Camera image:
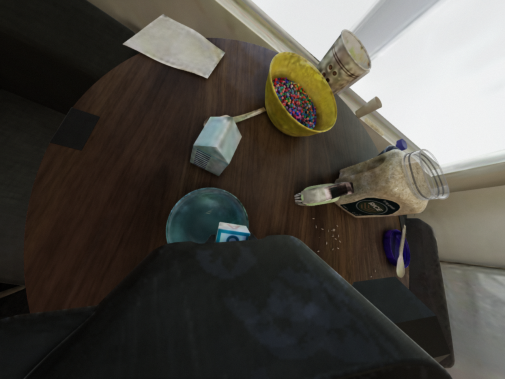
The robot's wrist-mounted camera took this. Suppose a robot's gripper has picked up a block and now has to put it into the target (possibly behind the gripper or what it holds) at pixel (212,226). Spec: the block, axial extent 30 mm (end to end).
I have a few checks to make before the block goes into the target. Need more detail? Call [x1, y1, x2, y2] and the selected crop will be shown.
[120, 140, 320, 340]
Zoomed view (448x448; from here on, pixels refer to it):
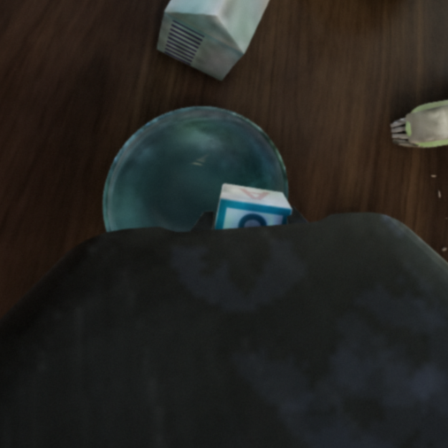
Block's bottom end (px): x=248, y=218
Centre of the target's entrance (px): x=206, y=192
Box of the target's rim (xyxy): [107, 109, 286, 286]
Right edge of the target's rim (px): x=286, y=193
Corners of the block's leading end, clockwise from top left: x=223, y=182, x=283, y=191, x=272, y=252, x=211, y=245
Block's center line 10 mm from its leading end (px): x=248, y=224
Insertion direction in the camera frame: [-0.43, 0.24, 0.87]
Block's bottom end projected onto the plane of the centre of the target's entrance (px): x=240, y=217

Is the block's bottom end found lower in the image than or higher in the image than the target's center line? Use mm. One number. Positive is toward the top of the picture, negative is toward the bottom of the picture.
-12.1

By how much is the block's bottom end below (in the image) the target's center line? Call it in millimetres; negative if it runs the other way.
12.1

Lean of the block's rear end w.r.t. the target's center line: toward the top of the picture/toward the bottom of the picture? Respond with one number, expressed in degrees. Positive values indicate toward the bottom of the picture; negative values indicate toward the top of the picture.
14

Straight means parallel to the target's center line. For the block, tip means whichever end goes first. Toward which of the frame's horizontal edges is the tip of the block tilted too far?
Toward the top edge

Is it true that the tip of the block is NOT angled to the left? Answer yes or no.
yes

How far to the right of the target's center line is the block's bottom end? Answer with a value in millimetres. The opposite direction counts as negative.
18.2

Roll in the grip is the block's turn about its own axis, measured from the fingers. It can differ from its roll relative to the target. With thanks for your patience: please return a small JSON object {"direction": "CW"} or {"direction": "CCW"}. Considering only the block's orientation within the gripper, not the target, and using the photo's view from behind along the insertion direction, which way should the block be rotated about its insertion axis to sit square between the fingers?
{"direction": "CCW"}
